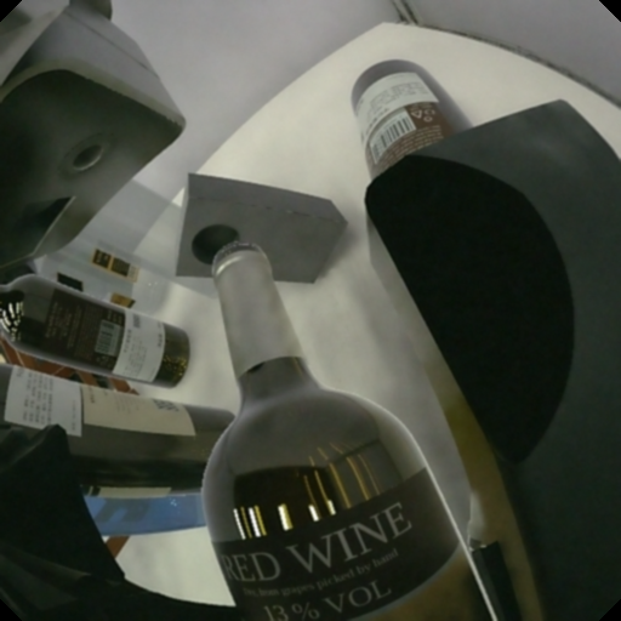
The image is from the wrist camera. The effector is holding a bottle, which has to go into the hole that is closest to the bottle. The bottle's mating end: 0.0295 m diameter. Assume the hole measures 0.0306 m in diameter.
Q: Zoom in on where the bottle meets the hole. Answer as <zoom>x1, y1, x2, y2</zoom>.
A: <zoom>60, 130, 400, 470</zoom>
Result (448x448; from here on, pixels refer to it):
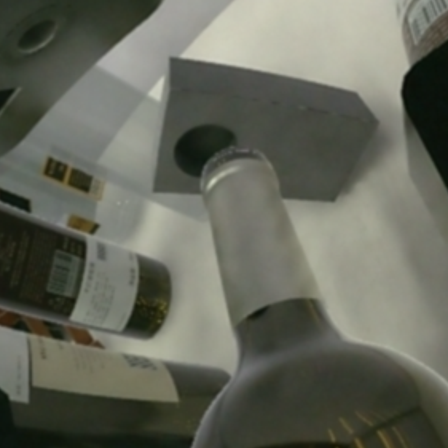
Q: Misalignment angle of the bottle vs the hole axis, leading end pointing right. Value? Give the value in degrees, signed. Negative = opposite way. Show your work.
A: Leading end at [235, 172]
50 mm back along its center line: [265, 275]
If it were straight, that would be at [263, 275]
The difference has a component of 2.2 px right
At about 3.14 px/mm, that's 2.2 / 3.14 = 0.7 mm
Its tail end leans asin(0.7 / 50) = 1° that way, so its leading end points left
Final answer: -1
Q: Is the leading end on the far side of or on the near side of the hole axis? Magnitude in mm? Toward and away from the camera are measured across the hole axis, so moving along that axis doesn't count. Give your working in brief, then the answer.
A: Leading end at [235, 172], hole at [206, 152]
Gap along the axis ≈ 25.3 mm
Pushed straight in, it lands at [226, 135]
Its miss has a component of 11.7 px to the near side
Scale that way ≈ 1.76 px/mm
Offset = 11.7 / 1.76 = 6.6 mm
Final answer: 6.6 mm to the near side
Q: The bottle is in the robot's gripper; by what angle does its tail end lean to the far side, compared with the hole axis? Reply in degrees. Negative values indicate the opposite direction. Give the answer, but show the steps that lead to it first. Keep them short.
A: If it were straight, the bottle would be seen about 42° from end-on
It's seen about 42° from end-on
Its tail end leans 42 - 42 = 0°
Final answer: 0
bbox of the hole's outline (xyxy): [173, 124, 239, 177]
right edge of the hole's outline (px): [239, 144]
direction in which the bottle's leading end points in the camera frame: [-0.34, -0.76, 0.55]
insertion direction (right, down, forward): [-0.33, -0.76, 0.56]
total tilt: 1 degree
